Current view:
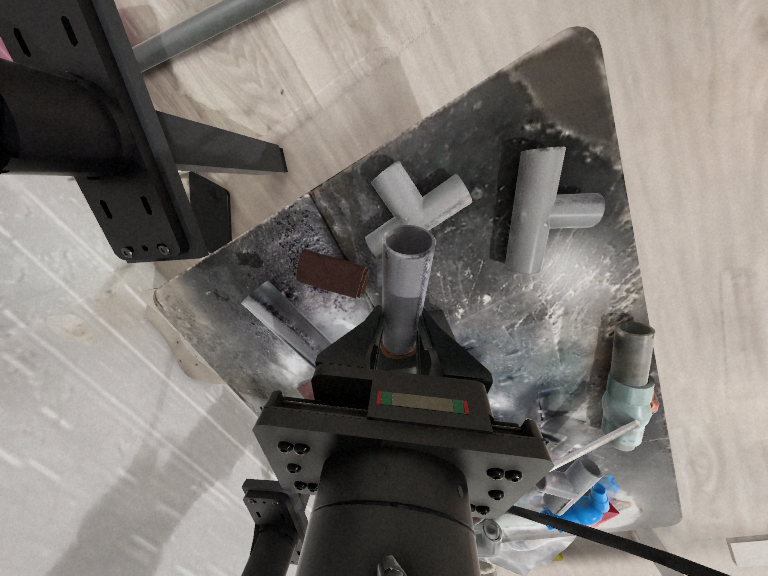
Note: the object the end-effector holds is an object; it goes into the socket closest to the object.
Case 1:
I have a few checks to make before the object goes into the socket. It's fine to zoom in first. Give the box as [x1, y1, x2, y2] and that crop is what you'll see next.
[310, 220, 480, 390]
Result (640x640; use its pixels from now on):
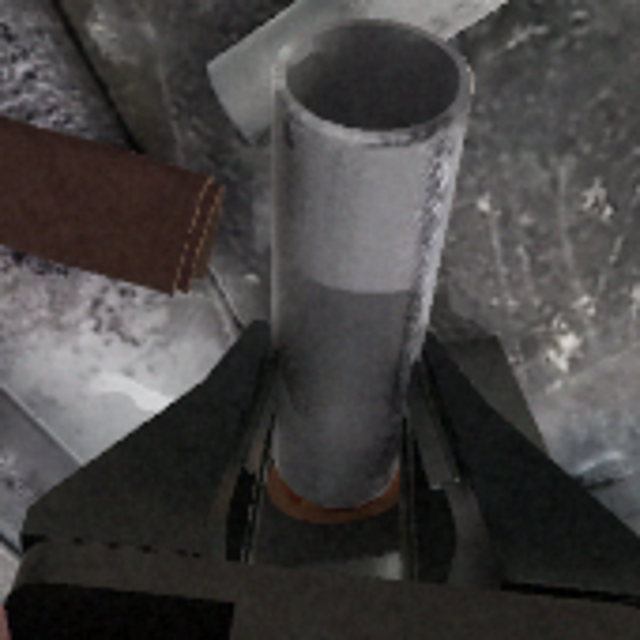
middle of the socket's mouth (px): [344, 470]
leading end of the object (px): [336, 450]
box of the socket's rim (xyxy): [281, 433, 409, 512]
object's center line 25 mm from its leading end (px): [343, 382]
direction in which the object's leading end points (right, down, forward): [0.00, 0.67, 0.74]
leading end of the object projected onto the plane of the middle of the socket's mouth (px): [343, 483]
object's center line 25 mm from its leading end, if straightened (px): [313, 346]
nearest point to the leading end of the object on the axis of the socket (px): [337, 437]

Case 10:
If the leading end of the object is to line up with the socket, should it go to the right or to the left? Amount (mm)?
right, 1 mm

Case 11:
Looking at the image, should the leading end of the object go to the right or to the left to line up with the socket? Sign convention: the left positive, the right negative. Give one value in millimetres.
-1

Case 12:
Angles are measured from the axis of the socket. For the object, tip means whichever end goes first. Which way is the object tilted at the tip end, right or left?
Left

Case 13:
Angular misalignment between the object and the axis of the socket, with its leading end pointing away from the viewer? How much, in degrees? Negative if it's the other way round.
27

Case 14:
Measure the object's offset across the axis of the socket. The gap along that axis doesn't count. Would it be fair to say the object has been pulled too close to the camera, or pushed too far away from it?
pulled
